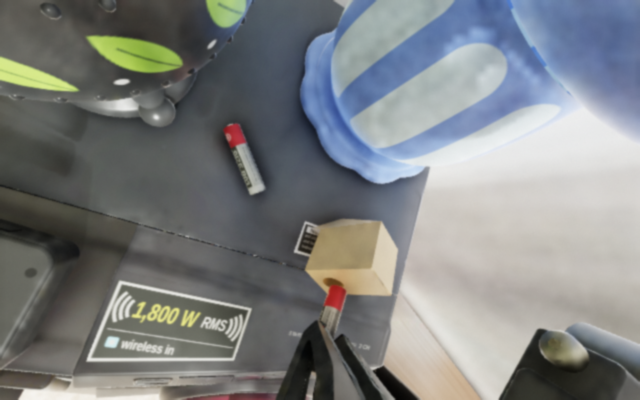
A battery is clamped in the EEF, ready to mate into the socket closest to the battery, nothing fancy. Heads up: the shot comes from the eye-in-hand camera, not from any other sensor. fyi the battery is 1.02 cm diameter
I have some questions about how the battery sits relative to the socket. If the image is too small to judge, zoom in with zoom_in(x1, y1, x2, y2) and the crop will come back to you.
zoom_in(290, 240, 390, 340)
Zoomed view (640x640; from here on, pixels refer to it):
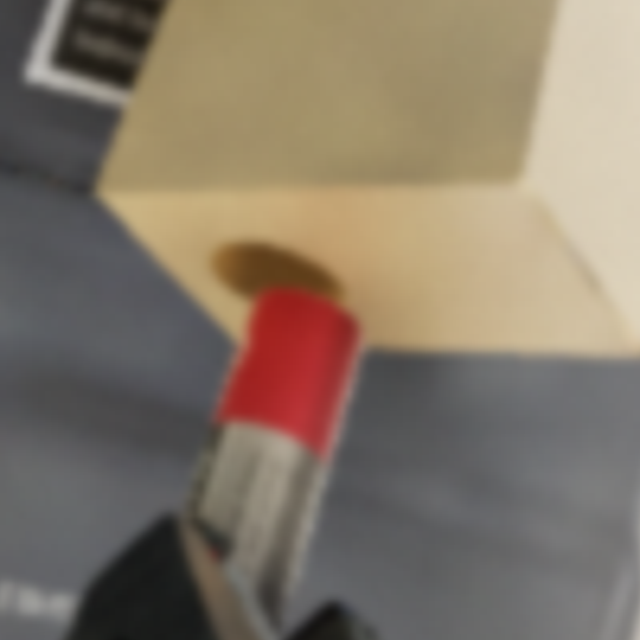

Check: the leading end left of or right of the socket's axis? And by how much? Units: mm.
right, 3.7 mm

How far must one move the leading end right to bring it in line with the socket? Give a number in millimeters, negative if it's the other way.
-3.7

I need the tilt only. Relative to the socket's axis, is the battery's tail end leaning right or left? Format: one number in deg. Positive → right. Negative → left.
-1
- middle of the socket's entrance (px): (277, 280)
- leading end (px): (314, 302)
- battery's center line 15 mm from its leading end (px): (264, 464)
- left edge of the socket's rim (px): (209, 257)
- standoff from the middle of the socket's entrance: 0.6 mm
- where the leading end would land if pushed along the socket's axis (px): (315, 296)
